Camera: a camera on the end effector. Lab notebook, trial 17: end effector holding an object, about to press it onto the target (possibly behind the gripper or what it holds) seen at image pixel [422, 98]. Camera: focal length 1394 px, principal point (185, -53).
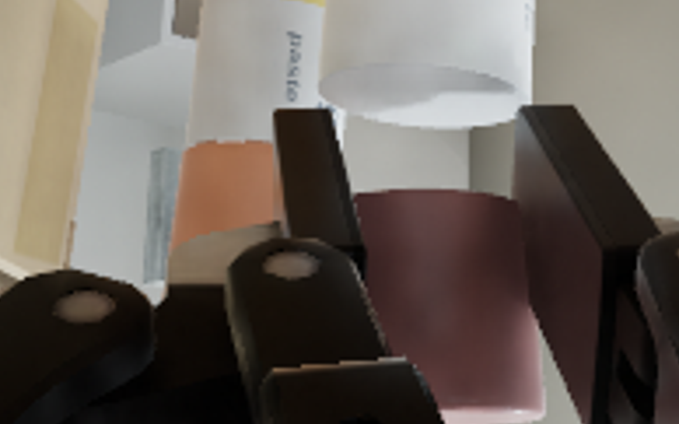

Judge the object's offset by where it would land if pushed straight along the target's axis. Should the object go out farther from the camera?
No

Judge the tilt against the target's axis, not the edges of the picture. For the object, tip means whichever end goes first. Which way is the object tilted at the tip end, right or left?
Left

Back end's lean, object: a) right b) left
a

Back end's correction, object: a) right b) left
b
